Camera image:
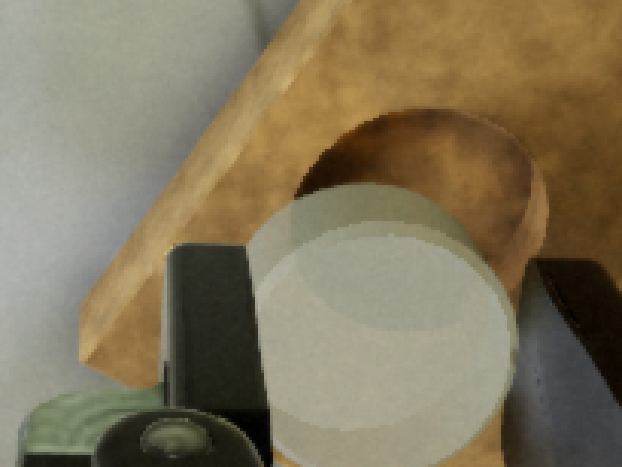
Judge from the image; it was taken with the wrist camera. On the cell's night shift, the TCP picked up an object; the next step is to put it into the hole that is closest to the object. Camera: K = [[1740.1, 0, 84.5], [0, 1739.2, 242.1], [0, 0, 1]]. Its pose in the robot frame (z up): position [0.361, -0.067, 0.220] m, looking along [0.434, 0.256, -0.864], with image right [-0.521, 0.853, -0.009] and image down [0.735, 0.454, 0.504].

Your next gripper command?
Tilt the object's back end 4.0° left and 10.4° to the far side, pivoting on its leading end. Shift the object 8 mm right. Then slide it straight in.

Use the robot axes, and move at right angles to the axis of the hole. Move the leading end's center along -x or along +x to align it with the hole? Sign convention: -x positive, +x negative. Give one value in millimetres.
6

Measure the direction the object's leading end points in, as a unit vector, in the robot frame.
[0.17, 0.09, -0.98]

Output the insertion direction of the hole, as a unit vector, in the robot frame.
[0.00, 0.00, -1.00]

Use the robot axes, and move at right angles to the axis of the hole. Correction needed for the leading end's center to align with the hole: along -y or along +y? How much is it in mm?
6 mm +y

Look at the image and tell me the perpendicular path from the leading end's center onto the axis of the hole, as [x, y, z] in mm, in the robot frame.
[-6.4, 5.5, 0.0]
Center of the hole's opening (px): (418, 223)
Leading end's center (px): (357, 309)
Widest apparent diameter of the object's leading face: 266 px
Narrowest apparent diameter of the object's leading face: 242 px
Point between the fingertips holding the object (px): (372, 338)
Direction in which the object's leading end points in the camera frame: [0.00, -0.33, 0.94]
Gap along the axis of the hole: 13 mm
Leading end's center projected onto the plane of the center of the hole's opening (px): (342, 244)
